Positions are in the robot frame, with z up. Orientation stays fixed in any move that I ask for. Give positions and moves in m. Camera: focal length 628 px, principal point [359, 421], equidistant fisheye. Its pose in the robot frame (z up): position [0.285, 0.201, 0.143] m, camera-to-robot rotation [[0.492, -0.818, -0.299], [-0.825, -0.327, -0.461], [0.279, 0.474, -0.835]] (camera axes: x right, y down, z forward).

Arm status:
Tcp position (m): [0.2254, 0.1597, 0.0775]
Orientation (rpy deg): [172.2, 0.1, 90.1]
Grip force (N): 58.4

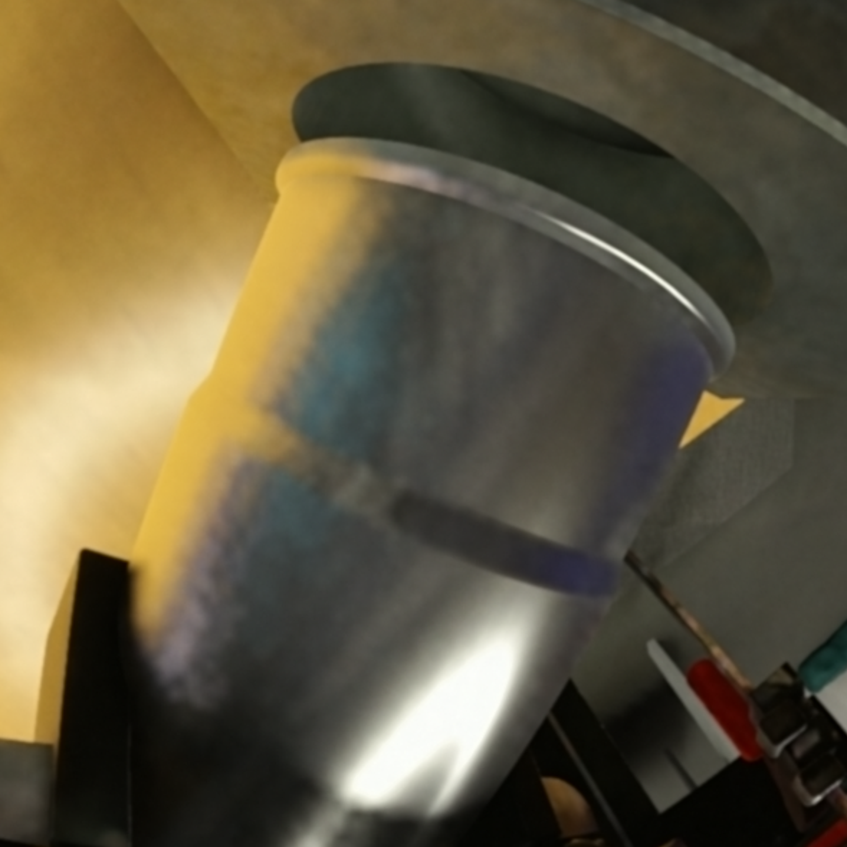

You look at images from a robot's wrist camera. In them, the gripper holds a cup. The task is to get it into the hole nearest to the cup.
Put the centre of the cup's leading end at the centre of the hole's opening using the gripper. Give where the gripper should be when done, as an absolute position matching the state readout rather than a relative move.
[0.2316, 0.1612, 0.0782]
